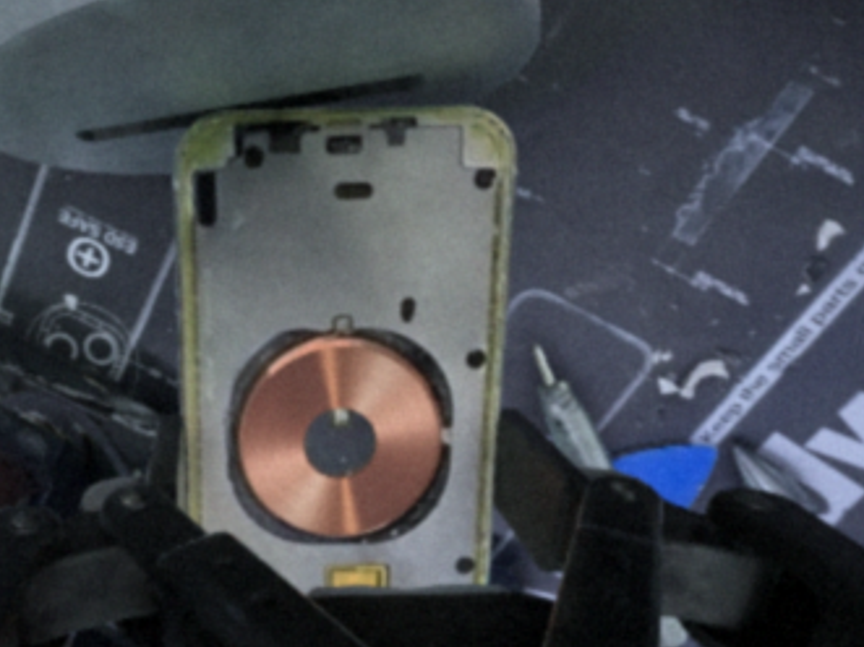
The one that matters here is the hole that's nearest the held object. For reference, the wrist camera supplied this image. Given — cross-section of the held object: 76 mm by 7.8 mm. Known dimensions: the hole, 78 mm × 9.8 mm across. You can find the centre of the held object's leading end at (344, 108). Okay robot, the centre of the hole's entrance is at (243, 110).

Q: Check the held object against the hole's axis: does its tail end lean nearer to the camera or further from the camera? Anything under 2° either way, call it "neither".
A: further
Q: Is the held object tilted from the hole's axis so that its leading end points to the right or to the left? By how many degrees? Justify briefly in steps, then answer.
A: Leading end at (344, 108)
50 mm back along its center line: (340, 335)
If it were straight, that would be at (364, 336)
The difference has a component of 23.2 px to the left
At about 4.42 px/mm, that's 23.2 / 4.42 = 5.2 mm
Its tail end leans asin(5.2 / 50) = 6° that way, so its leading end points to the right
Answer: 6° right
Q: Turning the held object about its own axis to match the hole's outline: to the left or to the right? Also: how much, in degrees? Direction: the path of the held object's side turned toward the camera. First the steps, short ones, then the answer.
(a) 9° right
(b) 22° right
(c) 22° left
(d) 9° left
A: Across its leading end, its midline runs from (205, 111) to (485, 106)
Matched to the hole, that would run from (207, 115) to (492, 101)
So it's rolled about 9° to the right
Answer: d
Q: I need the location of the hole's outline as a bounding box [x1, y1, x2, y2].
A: [70, 72, 427, 143]
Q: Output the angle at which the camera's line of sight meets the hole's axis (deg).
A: 74
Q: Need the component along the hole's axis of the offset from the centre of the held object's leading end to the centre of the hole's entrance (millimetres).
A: 2.7
